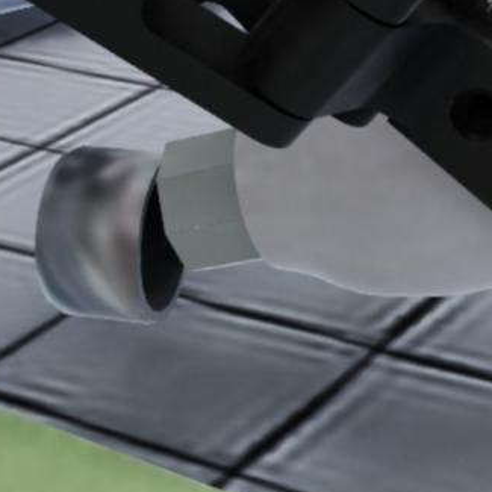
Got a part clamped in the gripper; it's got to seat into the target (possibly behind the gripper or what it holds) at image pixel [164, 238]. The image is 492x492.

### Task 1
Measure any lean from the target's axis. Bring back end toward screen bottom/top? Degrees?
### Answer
Toward screen bottom, 15°
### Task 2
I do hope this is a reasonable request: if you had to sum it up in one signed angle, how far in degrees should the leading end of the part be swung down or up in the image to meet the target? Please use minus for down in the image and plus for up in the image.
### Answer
+15°
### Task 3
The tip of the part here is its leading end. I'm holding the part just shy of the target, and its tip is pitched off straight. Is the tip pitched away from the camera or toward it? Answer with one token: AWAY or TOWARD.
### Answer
AWAY
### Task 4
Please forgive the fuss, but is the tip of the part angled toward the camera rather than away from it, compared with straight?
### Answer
No
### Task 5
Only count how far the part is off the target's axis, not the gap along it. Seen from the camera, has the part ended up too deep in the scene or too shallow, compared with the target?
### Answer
Too shallow
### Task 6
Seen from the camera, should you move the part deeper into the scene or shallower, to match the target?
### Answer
Deeper
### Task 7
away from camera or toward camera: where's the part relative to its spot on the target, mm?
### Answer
toward camera, 3 mm
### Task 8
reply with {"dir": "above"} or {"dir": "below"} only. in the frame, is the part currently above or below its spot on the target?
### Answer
{"dir": "above"}
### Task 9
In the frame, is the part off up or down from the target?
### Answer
up
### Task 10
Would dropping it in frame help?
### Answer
Yes
